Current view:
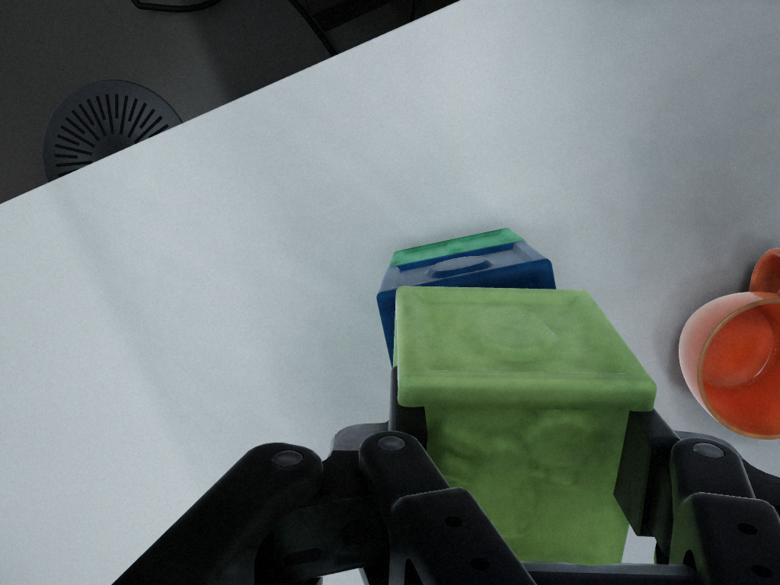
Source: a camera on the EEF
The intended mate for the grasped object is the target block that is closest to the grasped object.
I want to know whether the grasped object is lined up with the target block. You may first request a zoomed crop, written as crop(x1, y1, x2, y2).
crop(330, 180, 660, 510)
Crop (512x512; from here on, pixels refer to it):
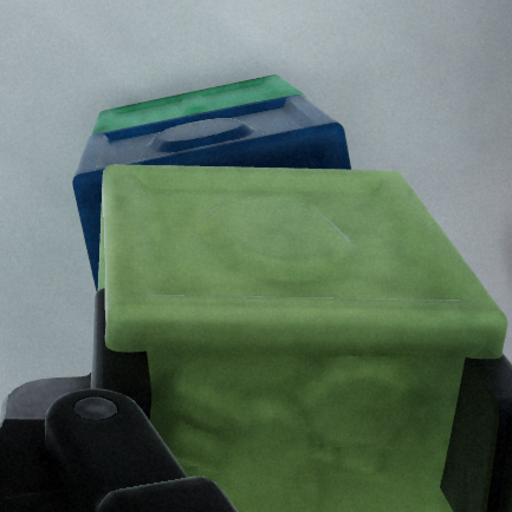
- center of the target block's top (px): [231, 282]
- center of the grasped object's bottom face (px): [239, 295]
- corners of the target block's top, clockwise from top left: [69, 176], [344, 121], [390, 386], [126, 433]
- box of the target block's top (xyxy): [69, 121, 390, 433]
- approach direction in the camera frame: [0.05, -0.19, 0.98]
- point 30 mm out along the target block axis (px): [245, 333]
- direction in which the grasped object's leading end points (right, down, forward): [-0.01, -0.38, 0.92]
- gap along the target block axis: 8.6 mm
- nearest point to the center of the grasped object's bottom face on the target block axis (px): [235, 295]
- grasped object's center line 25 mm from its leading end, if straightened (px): [252, 340]
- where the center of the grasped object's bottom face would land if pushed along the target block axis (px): [236, 282]
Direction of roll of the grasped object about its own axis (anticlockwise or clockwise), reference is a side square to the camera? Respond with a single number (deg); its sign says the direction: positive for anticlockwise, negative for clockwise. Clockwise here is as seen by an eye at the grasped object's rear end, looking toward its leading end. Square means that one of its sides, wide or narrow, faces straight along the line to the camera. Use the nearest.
-18
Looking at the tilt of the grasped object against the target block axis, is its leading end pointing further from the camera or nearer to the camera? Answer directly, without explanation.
nearer
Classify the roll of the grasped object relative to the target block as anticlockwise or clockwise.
clockwise
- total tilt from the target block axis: 12°
